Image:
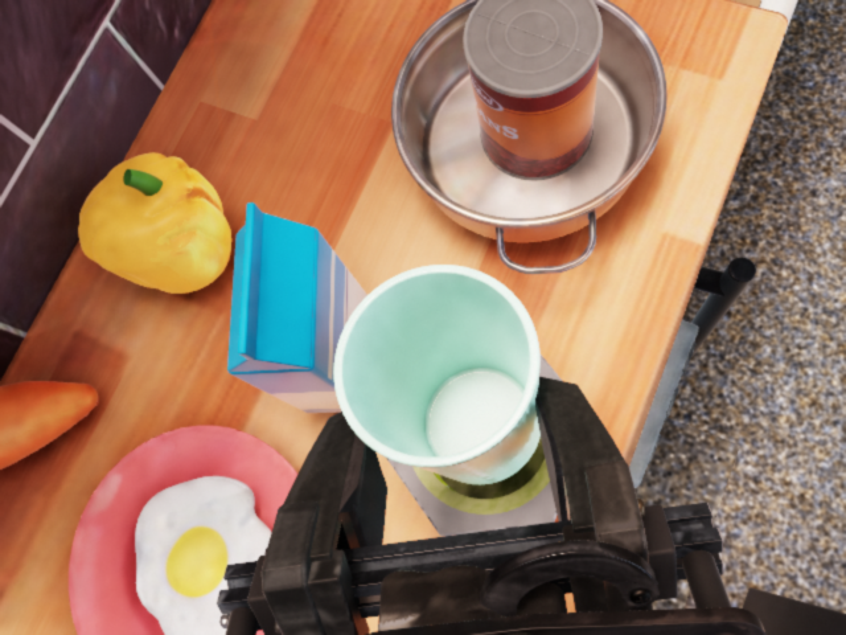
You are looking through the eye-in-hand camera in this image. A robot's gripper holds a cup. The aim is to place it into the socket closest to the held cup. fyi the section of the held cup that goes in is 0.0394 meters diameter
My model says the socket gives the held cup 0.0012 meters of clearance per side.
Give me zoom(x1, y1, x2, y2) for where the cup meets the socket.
zoom(340, 310, 600, 570)
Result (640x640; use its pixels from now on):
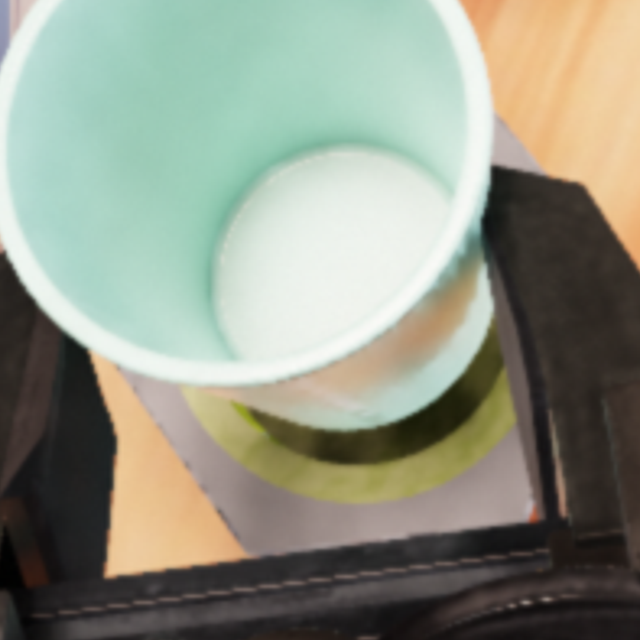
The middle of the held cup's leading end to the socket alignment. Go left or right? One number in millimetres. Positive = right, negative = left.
0
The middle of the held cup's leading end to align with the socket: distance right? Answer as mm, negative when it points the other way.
0
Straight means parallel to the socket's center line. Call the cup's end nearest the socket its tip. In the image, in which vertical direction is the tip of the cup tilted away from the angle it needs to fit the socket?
Down
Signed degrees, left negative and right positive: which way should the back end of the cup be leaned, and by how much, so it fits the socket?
+4°
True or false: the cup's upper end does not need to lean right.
false
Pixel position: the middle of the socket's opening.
[354, 302]
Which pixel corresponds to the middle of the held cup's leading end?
[346, 280]
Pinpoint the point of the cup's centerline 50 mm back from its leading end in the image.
[265, 172]
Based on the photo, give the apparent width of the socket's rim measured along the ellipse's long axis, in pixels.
319 px
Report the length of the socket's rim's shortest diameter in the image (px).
315 px
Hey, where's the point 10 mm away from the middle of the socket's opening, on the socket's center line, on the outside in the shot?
[347, 291]
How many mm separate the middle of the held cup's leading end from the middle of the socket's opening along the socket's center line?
Unclear from nearly end-on: about 0 to 25 mm. A side view would help.
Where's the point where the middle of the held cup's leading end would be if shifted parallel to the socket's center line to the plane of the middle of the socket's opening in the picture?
[357, 297]
